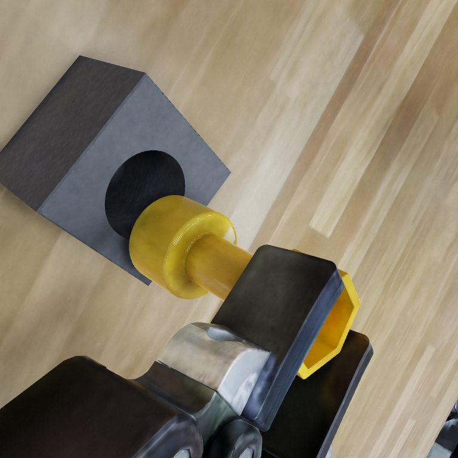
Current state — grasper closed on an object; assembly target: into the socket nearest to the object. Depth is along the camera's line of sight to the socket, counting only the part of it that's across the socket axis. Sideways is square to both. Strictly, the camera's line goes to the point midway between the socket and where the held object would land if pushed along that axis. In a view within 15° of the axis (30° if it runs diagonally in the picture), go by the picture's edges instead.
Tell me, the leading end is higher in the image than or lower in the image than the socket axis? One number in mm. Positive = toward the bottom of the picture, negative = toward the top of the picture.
+8.1
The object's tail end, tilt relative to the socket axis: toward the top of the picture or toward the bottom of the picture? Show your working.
Leading end at (165, 235)
50 mm back along its center line: (275, 299)
If it were straight, that would be at (273, 303)
The difference has a component of 5.1 px toward the top of the picture
At about 3.76 px/mm, that's 5.1 / 3.76 = 1.4 mm
Its tail end leans asin(1.4 / 50) = 2° that way, so its leading end points toward the bottom of the picture
Final answer: Up
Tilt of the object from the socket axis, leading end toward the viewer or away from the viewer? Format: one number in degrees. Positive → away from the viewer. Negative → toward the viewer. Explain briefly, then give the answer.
If it were straight, the object would be seen about 42° from end-on
It's seen about 43° from end-on
Its tail end leans 43 - 42 = 1° away from the viewer, so its leading end points toward the viewer
Final answer: -1
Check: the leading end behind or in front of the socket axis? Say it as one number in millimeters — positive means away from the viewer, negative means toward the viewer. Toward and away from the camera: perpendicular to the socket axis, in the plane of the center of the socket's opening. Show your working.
Leading end at (165, 235), socket at (147, 196)
Gap along the axis ≈ 3.8 mm
Pushed straight in, it lands at (158, 231)
Its miss has a component of 28.0 px away from the viewer
Scale that way ≈ 2.35 px/mm
Offset = 28.0 / 2.35 = 11.9 mm
Final answer: +11.9
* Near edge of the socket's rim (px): (113, 175)
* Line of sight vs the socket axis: 38 degrees
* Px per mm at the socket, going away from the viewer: 2.5
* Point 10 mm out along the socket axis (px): (165, 206)
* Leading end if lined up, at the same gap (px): (154, 200)
